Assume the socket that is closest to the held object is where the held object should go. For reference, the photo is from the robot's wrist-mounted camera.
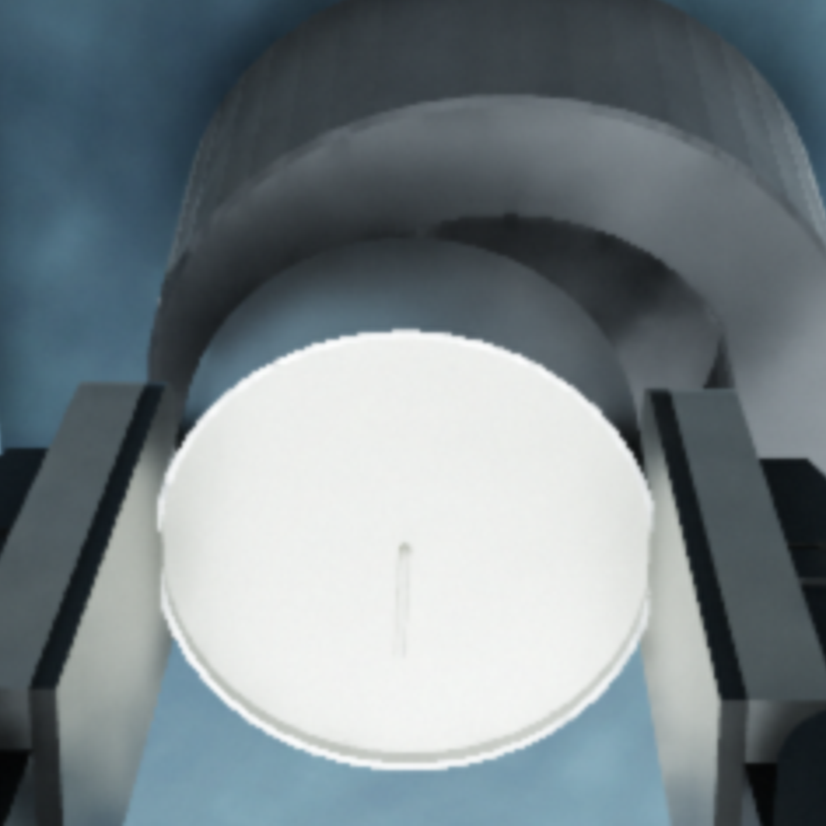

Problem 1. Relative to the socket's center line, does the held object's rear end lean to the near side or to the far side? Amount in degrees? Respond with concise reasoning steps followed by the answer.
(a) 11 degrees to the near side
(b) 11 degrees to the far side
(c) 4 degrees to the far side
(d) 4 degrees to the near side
Leading end at [410, 441]
10 mm back along its center line: [407, 516]
If it were straight, that would be at [407, 536]
The difference has a component of 17.7 px to the near side
At about 9.39 px/mm, that's 17.7 / 9.39 = 1.9 mm
Its rear end leans asin(1.9 / 10) = 11° that way, so its leading end points to the far side
Answer: a

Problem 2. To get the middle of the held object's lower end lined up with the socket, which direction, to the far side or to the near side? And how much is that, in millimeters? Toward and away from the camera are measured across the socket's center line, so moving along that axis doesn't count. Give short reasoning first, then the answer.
Leading end at [410, 441], socket at [504, 401]
Gap along the axis ≈ 5.1 mm
Pushed straight in, it lands at [412, 397]
Its miss has a component of 3.3 px to the near side
Scale that way ≈ 8.85 px/mm
Offset = 3.3 / 8.85 = 0.4 mm
Answer: Far side, 0.4 mm
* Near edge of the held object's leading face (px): [409, 234]
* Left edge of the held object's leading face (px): [184, 440]
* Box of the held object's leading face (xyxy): [184, 234, 637, 634]
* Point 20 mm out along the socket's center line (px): [510, 592]
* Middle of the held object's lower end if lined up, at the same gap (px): [506, 445]
